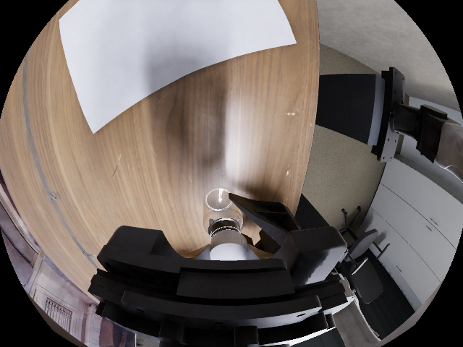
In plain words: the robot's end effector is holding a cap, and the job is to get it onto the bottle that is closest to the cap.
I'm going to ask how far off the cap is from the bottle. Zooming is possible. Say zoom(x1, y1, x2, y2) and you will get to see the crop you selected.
zoom(170, 200, 270, 300)
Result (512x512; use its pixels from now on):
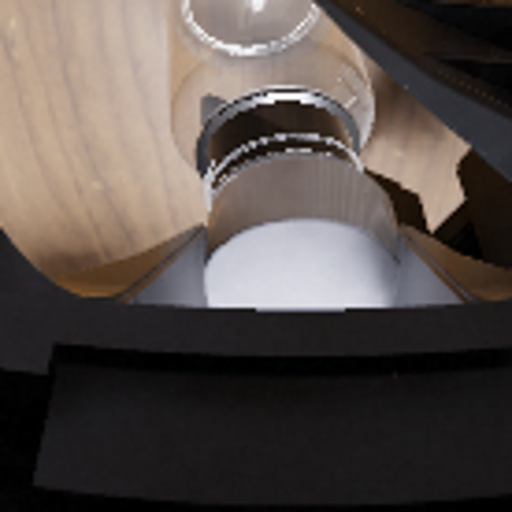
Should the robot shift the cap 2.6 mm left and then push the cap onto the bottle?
No. Swing the cap's back end 7° right and 9° away from the camera, pivoting on its leading end. Then make that move, and push it straight on.
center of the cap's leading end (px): (305, 226)
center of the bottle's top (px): (289, 211)
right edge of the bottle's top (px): (369, 196)
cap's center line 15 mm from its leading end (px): (306, 279)
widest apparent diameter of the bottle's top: 162 px
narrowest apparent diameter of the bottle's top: 101 px
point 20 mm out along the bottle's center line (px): (304, 289)
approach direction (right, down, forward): [-0.16, -0.44, 0.88]
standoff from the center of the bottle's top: 4.4 mm
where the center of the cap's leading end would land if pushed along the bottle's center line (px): (302, 210)
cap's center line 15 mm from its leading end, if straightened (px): (317, 285)
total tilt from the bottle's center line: 11°
